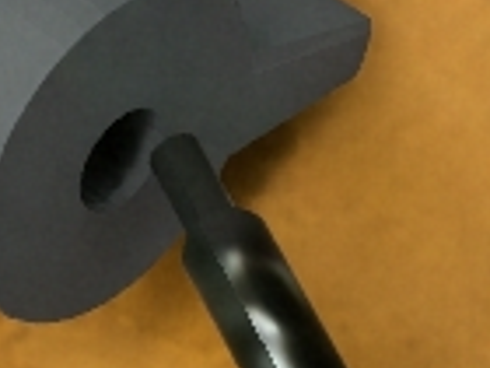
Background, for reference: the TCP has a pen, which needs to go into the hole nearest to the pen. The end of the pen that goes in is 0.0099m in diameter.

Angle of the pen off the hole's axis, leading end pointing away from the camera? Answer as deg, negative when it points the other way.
7.1
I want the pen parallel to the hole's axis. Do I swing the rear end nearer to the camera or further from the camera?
Further
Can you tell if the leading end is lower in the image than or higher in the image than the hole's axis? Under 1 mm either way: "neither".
Higher
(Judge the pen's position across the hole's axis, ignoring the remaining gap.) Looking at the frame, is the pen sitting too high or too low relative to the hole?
Too high
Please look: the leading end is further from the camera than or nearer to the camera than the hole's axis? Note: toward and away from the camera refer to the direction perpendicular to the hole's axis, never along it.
Further
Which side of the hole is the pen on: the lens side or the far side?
the far side
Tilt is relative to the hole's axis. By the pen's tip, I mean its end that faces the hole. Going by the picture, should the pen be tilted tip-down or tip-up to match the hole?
tip-down
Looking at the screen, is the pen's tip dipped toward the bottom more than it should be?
No
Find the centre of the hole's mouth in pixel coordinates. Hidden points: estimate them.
(122, 161)
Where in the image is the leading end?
(173, 152)
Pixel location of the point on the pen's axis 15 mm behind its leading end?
(231, 258)
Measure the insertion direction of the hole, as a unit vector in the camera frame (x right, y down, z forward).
[-0.74, -0.59, 0.31]
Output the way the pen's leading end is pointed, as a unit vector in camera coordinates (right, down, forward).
[-0.44, -0.83, 0.34]
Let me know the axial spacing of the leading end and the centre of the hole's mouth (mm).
4
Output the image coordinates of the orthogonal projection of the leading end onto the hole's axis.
(146, 178)
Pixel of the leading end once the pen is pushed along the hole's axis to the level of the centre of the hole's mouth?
(149, 135)
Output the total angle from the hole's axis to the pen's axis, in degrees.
22.7
